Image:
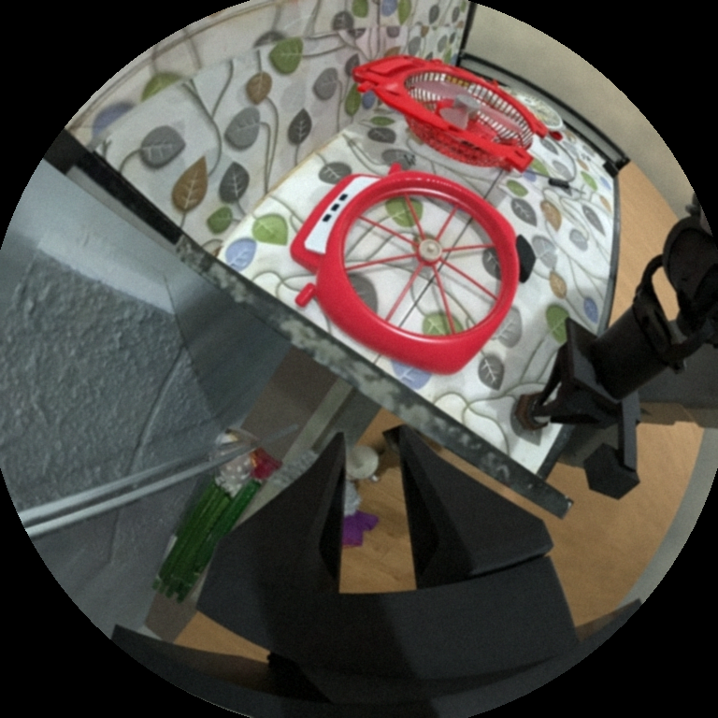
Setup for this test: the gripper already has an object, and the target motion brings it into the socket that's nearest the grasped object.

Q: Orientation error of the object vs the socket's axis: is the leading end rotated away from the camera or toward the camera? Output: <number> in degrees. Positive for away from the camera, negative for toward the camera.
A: 7.3
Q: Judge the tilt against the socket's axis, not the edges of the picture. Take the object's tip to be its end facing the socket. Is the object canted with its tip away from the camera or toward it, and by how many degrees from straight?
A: Tip away from the camera, 7.3°
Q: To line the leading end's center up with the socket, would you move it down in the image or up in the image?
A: down
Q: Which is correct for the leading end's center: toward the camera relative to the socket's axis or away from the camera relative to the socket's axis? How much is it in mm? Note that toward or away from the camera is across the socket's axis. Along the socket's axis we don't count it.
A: away, 2.1 mm
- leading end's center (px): (542,408)
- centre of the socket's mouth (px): (539,411)
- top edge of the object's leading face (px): (545,395)
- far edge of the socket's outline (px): (548,412)
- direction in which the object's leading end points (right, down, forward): [0.16, 0.04, 0.99]
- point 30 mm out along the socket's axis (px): (555,413)
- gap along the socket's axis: 4.3 mm
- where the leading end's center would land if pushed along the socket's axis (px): (540,408)
